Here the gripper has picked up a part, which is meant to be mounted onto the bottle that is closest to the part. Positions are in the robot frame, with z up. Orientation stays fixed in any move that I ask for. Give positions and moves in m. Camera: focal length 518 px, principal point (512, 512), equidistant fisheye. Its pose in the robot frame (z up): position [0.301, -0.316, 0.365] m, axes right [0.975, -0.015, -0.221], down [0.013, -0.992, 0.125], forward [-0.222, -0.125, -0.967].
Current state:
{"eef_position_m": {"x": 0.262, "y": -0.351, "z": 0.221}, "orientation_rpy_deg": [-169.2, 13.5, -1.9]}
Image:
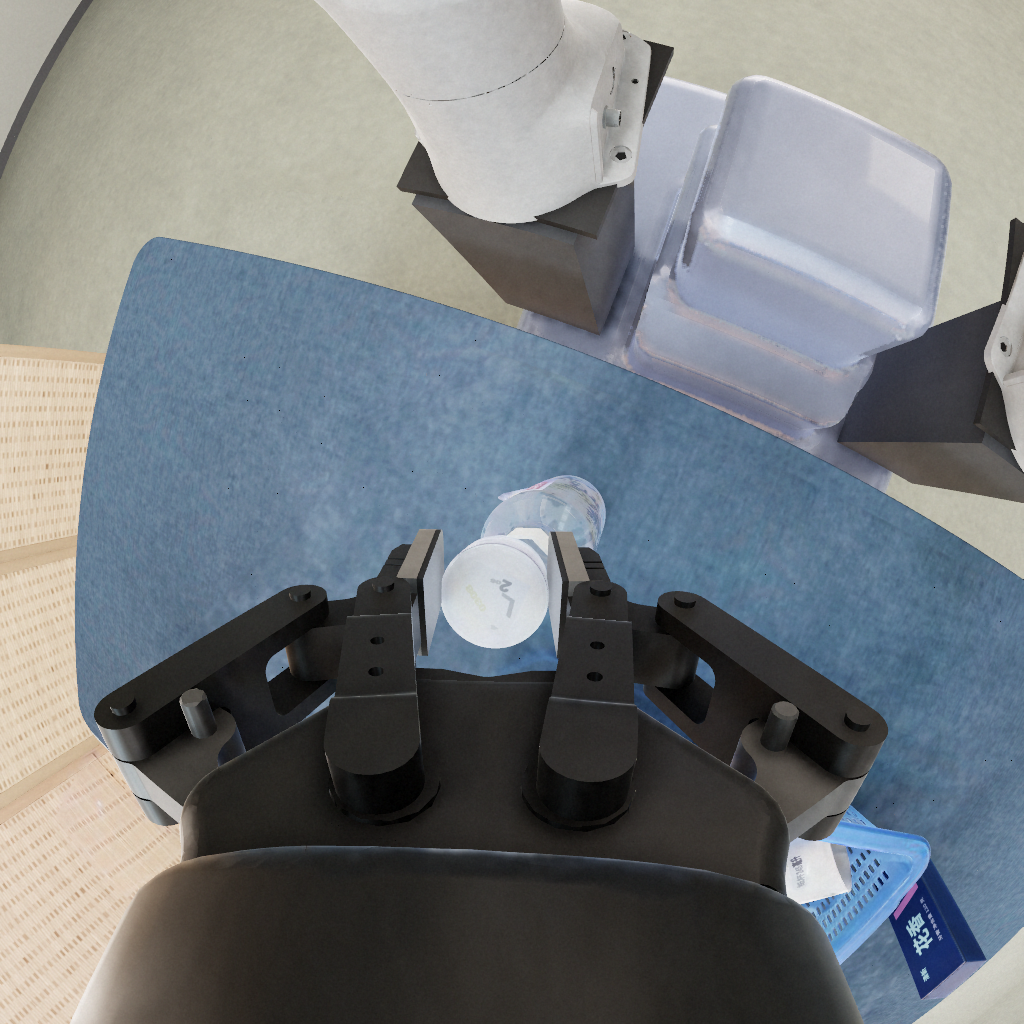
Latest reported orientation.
[-169.2, 13.5, -1.9]

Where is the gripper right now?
{"x": 0.262, "y": -0.351, "z": 0.221}

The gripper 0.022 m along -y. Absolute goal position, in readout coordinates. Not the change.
{"x": 0.262, "y": -0.373, "z": 0.221}

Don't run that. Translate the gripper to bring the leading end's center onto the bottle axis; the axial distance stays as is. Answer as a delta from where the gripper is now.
{"x": -0.001, "y": -0.003, "z": 0.000}
